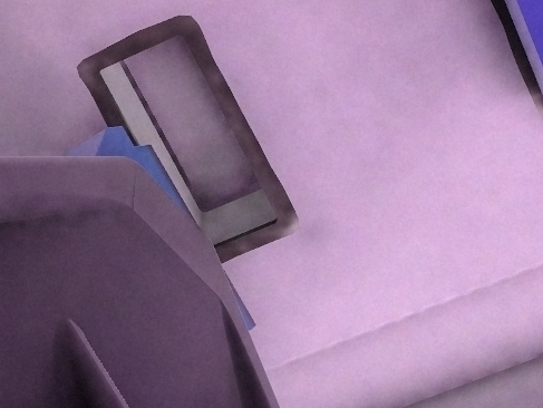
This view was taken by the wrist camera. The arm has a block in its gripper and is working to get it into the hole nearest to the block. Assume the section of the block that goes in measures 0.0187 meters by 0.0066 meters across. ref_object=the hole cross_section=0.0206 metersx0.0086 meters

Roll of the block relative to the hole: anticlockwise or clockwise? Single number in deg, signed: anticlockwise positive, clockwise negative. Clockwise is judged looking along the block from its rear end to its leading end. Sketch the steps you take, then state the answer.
Across its leading end, its midline runs from [120, 161] to [226, 343]
Matched to the hole, that would run from [134, 154] to [212, 349]
So it's rolled about 9° anticlockwise
Answer: 9

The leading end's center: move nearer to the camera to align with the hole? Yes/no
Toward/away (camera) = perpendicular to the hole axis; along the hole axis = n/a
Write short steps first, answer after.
Leading end at [173, 251], hole at [190, 148]
Gap along the axis ≈ 6.7 mm
Pushed straight in, it lands at [177, 216]
Its miss has a component of 69.3 px further from the camera
Scale that way ≈ 9.75 px/mm
Offset = 69.3 / 9.75 = 7.1 mm
Answer: Yes

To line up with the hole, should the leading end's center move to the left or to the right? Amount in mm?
0.4 mm right

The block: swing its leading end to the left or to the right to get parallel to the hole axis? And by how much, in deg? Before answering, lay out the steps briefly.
Leading end at [173, 251]
10 mm back along its center line: [135, 267]
If it were straight, that would be at [165, 310]
The difference has a component of 35.6 px to the left
At about 12.28 px/mm, that's 35.6 / 12.28 = 2.9 mm
Its rear end leans asin(2.9 / 10) = 17° that way, so its leading end points to the right
Answer: 17° left

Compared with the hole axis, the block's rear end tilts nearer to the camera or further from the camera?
Nearer

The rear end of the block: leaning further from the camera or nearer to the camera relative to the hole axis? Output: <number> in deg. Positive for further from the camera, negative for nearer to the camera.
-19

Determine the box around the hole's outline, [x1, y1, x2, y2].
[95, 32, 280, 256]

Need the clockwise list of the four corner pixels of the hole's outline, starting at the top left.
[95, 71], [182, 32], [280, 221], [197, 256]

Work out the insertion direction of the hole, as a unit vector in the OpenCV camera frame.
[0.03, -0.43, 0.90]

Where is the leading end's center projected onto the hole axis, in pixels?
[186, 180]
